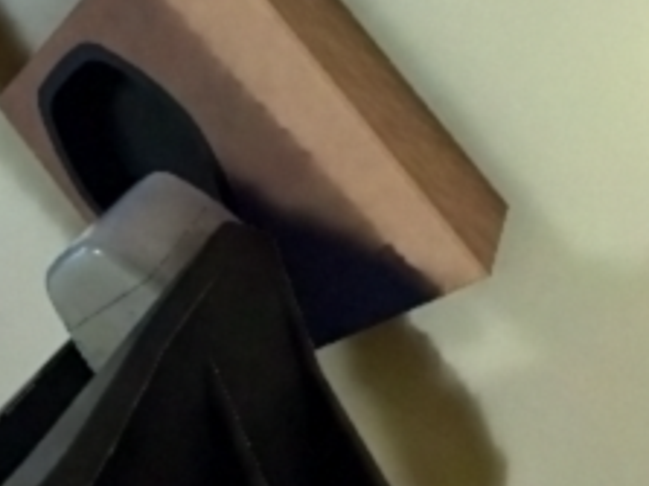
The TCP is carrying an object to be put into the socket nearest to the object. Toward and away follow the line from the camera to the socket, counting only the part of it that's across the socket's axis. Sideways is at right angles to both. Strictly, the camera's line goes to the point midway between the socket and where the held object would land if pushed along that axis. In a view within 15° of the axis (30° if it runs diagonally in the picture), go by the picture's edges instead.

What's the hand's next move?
Swing the object's rear end 4° up in the image, pivoting on its leading end. Move the object 27.1 mm up in the image and 5.9 mm away from the camera. Then push it straight in.
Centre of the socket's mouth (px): x=134, y=163
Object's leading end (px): x=206, y=269
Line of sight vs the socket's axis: 41°
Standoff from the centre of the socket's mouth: 11.7 mm
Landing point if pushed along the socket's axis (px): x=230, y=242
